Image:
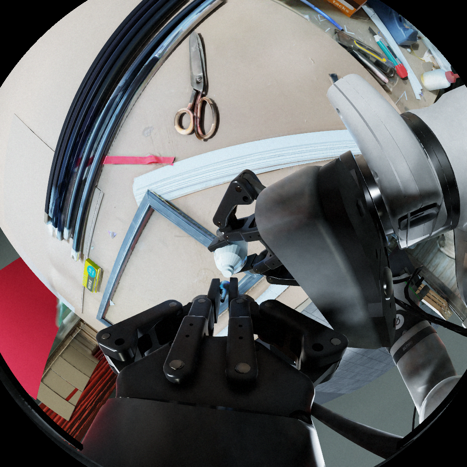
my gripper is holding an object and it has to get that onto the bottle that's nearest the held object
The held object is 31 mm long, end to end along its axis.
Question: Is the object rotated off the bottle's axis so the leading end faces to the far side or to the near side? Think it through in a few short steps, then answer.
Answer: If it were straight, the object would be seen about 40° from end-on
It's seen about 18° from end-on
Its rear end leans 40 - 18 = 22° to the near side, so its leading end points to the far side
Answer: Far side
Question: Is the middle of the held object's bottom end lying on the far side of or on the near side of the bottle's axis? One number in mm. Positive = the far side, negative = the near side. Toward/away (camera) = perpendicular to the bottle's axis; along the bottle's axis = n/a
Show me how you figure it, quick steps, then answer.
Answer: Leading end at (225, 287), bottle at (227, 274)
Gap along the axis ≈ 28.2 mm
Pushed straight on, it lands at (227, 269)
Its miss has a component of 4.4 px to the near side
Scale that way ≈ 0.8 px/mm
Offset = 4.4 / 0.8 = 5.5 mm
Answer: -5.5
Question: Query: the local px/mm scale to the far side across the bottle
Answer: 0.8
